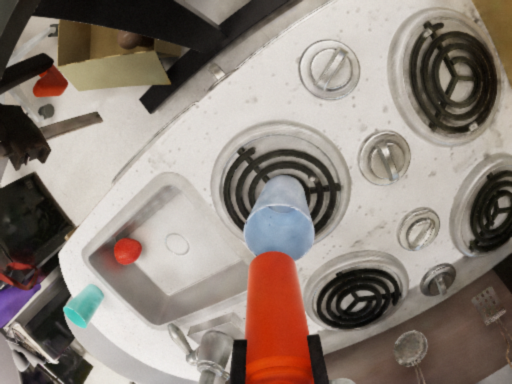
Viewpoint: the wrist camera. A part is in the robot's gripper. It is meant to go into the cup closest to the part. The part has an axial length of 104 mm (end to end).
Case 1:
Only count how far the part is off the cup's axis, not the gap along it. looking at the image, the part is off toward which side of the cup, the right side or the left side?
the left side

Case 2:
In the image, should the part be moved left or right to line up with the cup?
Right

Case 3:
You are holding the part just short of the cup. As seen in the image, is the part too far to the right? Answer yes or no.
No

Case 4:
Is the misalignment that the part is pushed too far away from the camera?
Yes

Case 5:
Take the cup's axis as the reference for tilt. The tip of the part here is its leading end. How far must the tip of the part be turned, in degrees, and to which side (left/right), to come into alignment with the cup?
6.9 degrees, right

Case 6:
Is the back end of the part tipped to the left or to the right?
right

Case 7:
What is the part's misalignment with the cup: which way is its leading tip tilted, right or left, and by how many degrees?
Left, 6.9 degrees
